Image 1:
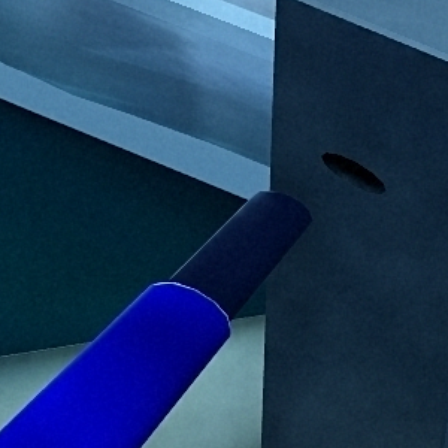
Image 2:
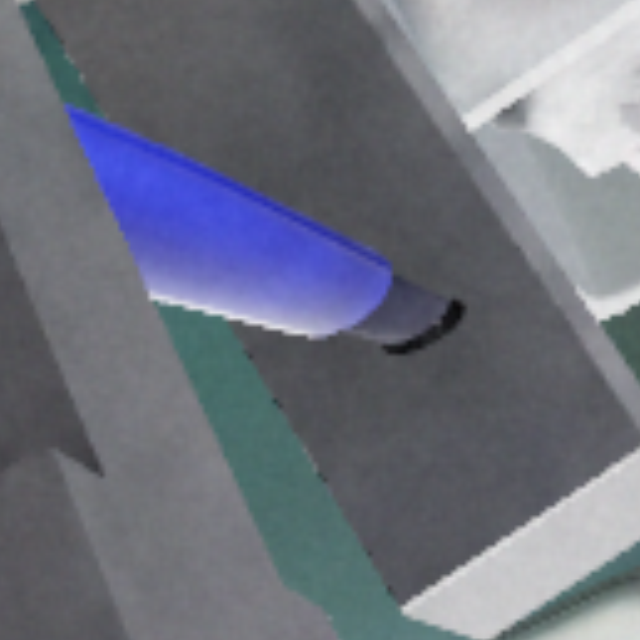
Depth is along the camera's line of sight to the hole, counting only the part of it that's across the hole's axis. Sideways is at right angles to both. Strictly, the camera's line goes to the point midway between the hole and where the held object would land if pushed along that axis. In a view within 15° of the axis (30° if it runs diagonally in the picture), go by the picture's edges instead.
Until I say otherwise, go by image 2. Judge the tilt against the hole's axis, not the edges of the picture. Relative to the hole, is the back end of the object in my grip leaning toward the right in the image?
No
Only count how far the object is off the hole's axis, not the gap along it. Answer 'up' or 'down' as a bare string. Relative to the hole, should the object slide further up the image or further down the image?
up
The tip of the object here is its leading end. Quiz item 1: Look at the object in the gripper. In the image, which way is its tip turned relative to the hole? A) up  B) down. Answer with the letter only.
A
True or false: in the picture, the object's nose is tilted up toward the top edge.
True
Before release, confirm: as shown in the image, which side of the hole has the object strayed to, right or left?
Right
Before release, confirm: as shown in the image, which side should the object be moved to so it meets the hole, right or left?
Left
